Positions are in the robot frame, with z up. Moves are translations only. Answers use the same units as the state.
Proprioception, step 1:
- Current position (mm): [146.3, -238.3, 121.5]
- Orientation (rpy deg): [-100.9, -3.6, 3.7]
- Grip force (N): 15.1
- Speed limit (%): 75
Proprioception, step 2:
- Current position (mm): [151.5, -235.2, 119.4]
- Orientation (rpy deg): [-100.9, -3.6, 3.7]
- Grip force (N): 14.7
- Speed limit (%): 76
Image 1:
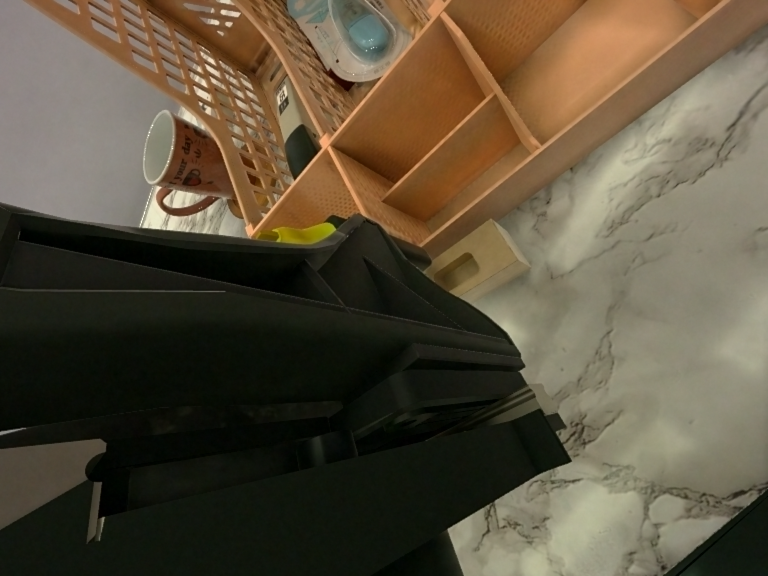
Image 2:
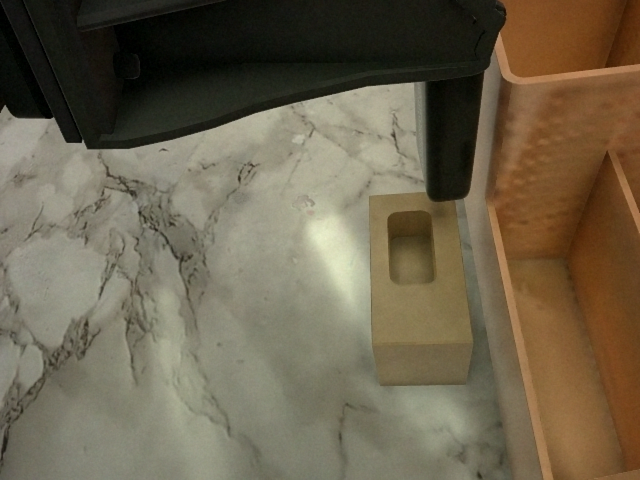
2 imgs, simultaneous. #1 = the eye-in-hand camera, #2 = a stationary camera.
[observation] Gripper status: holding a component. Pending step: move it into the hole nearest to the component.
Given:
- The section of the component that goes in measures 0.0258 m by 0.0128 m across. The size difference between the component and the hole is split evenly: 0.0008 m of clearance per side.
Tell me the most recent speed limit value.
76%
